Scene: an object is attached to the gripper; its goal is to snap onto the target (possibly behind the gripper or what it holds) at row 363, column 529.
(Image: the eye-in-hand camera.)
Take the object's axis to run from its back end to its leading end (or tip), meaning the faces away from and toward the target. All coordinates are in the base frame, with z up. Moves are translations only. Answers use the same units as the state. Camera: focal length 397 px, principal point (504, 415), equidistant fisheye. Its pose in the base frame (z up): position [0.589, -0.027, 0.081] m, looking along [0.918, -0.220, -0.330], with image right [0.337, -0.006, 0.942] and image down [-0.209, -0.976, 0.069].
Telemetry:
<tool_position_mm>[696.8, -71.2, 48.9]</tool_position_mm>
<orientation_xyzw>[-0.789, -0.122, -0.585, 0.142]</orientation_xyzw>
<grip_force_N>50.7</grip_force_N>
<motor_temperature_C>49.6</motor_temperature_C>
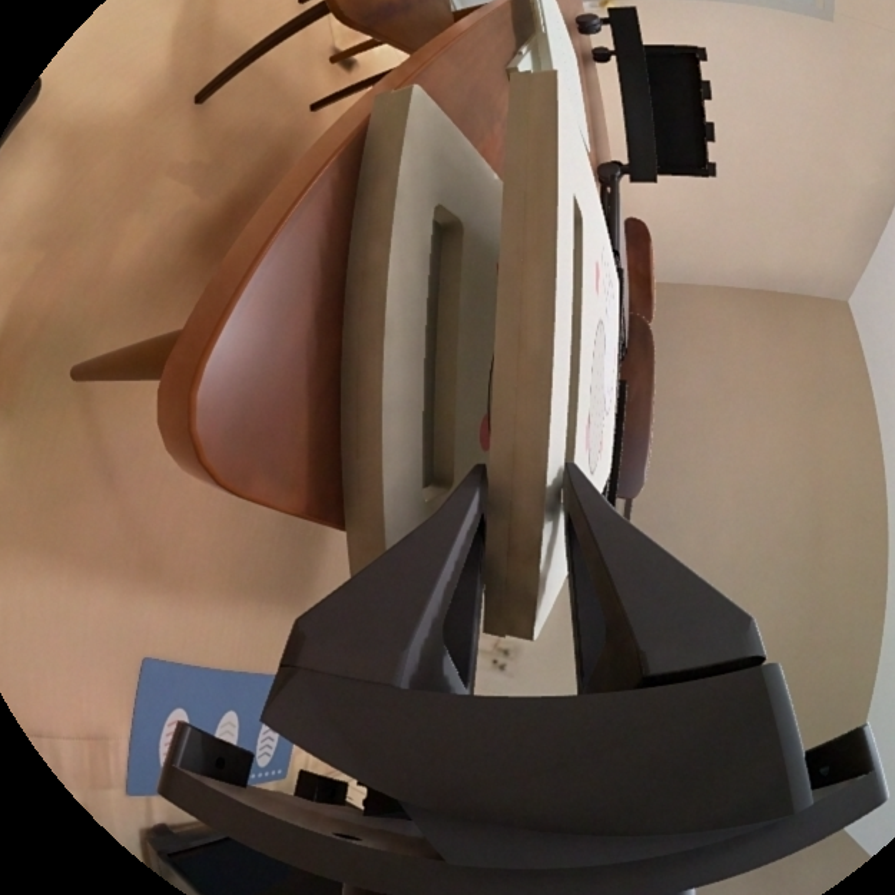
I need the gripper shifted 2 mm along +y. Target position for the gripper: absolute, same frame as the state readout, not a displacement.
[696.8, -69.2, 48.9]
